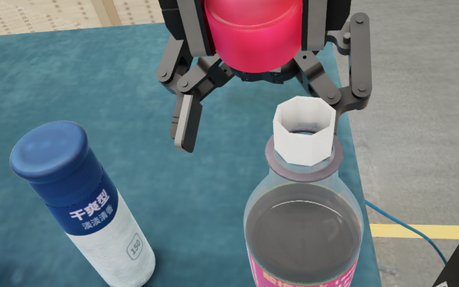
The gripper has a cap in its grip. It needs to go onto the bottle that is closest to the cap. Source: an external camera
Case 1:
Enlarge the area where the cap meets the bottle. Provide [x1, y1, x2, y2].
[150, 0, 370, 220]
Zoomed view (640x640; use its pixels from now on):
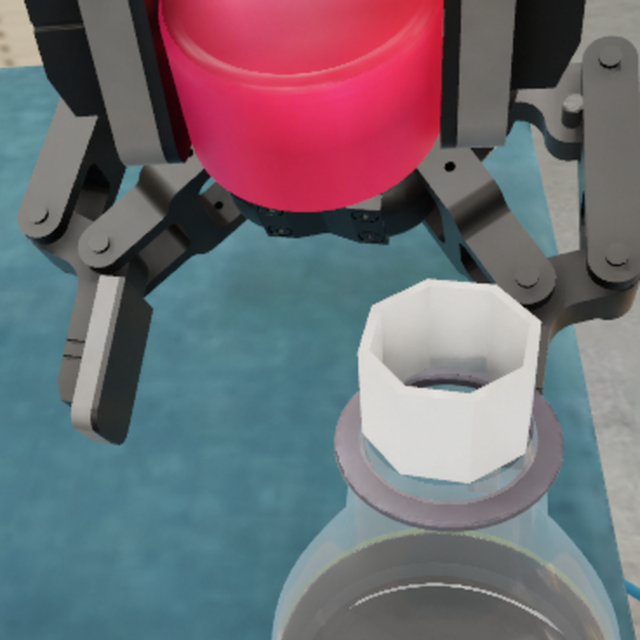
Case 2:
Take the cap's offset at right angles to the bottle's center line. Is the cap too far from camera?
Yes
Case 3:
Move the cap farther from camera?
No
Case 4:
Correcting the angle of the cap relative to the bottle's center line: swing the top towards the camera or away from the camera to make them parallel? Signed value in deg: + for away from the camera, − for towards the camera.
17
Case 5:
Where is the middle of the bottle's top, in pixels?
[449, 337]
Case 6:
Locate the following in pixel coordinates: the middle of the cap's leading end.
[314, 106]
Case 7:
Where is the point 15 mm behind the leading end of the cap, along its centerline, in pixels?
[303, 7]
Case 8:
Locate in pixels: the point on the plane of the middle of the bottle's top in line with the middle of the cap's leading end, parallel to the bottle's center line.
[331, 320]
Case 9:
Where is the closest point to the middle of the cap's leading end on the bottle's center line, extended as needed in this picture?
[455, 117]
